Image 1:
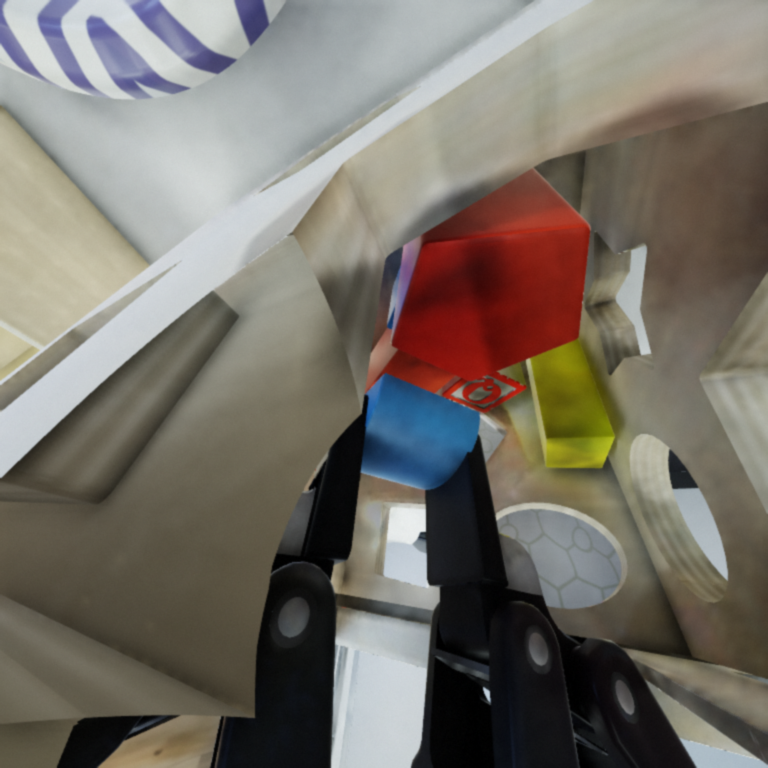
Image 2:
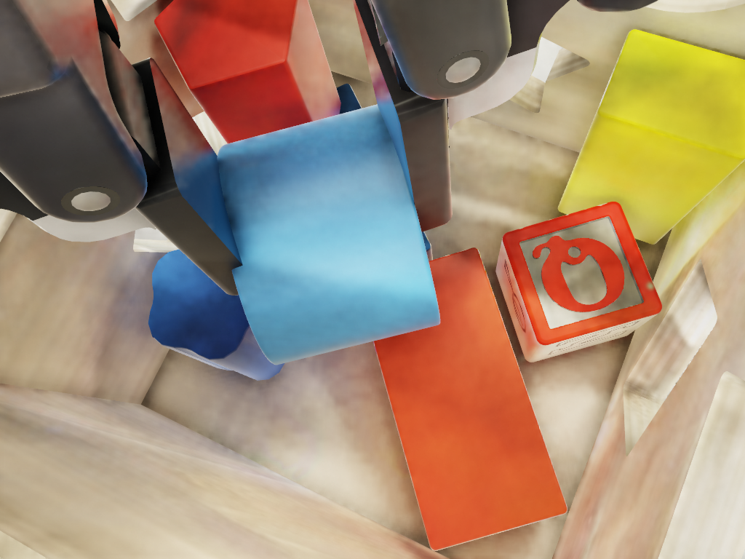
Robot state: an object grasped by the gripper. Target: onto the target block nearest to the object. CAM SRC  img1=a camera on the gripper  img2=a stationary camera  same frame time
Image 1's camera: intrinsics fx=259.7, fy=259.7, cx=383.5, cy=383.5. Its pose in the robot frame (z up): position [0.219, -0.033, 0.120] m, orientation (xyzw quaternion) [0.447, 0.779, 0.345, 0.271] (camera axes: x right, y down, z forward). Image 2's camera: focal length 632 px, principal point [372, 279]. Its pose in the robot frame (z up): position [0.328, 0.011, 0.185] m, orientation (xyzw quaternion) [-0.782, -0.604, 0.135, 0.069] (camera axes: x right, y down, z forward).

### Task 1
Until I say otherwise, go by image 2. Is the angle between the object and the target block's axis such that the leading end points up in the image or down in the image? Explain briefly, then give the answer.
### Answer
Leading end at [331, 234]
10 mm back along its center line: [322, 217]
If it were straight, that would be at [320, 214]
The difference has a component of 3.2 px down in the image
At about 5.54 px/mm, that's 3.2 / 5.54 = 0.6 mm
Its back end leans asin(0.6 / 10) = 3° that way, so its leading end points up in the image
So: Up
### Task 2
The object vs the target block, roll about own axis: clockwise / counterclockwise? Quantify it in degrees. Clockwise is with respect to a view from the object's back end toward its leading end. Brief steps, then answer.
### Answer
Across its leading end, its midline runs from [251, 254] to [412, 213]
Matched to the target block, that would run from [252, 258] to [411, 210]
So it's rolled about 3° clockwise
So: Clockwise, 3°
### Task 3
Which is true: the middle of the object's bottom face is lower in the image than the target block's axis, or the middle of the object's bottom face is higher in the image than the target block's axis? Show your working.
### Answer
Leading end at [331, 234], target block at [455, 389]
Gap along the axis ≈ 36.0 mm
Pushed straight on, it lands at [360, 285]
Its miss has a component of 106.4 px up in the image
Scale that way ≈ 4.28 px/mm
Offset = 106.4 / 4.28 = 24.9 mm
So: Higher
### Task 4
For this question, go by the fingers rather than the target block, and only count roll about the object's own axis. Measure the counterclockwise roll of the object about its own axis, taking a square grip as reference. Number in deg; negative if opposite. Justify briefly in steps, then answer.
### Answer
Across its leading end, its midline runs from [251, 254] to [412, 213]
Square in the fingers, that would run from [253, 260] to [410, 208]
So it's rolled about 4° clockwise
So: -4
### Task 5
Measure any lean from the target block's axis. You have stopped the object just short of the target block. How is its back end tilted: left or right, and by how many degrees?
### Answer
Right, 2°
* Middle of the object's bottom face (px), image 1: [396, 421]
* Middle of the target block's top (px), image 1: [400, 392]
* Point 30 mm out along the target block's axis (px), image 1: [394, 448]
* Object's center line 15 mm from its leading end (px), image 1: [390, 468]
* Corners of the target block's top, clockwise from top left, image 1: [403, 341], [464, 369], [398, 426], [351, 410]
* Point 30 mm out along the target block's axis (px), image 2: [455, 372]
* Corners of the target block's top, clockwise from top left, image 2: [355, 281], [477, 244], [571, 514], [430, 553]
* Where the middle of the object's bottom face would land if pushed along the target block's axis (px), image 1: [403, 344]
